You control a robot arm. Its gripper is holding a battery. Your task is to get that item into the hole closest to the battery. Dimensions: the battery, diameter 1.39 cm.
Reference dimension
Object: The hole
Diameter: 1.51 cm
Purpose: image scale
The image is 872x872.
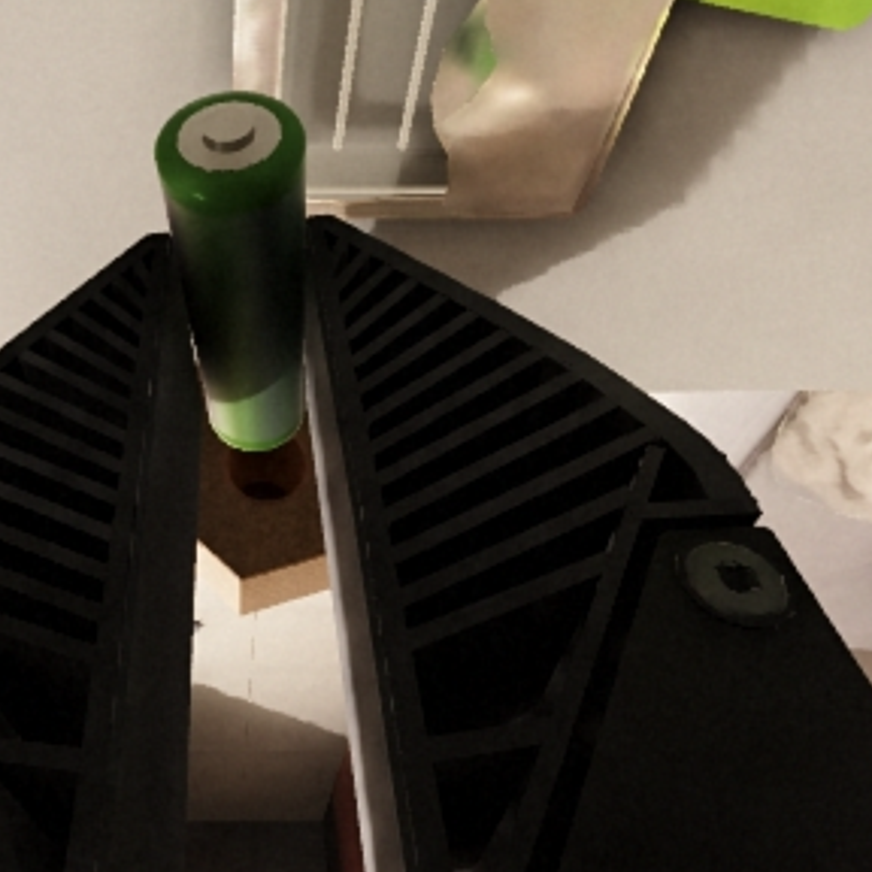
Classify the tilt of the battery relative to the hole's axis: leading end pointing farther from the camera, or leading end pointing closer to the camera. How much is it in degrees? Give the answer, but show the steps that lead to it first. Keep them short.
If it were straight, the battery would be seen about 26° from end-on
It's seen about 31° from end-on
Its back end leans 31 - 26 = 5° farther from the camera, so its leading end points closer to the camera
Answer: closer, 5°

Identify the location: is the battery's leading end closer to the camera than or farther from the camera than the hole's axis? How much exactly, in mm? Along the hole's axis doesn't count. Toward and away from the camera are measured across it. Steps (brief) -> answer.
Leading end at [256, 412], hole at [266, 463]
Gap along the axis ≈ 33.7 mm
Pushed straight in, it lands at [253, 489]
Its miss has a component of 26.7 px closer to the camera
Scale that way ≈ 4.84 px/mm
Offset = 26.7 / 4.84 = 5.5 mm
Answer: closer, 5.5 mm

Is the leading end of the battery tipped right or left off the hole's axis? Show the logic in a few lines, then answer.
Leading end at [256, 412]
50 mm back along its center line: [227, 126]
If it were straight, that would be at [266, 158]
The difference has a component of 42.1 px left
At about 11.41 px/mm, that's 42.1 / 11.41 = 3.7 mm
Its back end leans asin(3.7 / 50) = 4° that way, so its leading end points right
Answer: right

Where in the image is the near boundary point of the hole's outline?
[264, 500]

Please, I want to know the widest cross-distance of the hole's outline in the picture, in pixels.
78 px

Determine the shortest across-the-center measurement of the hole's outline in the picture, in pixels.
72 px

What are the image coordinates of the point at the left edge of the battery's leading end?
[210, 411]

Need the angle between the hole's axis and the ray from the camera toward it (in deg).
22°
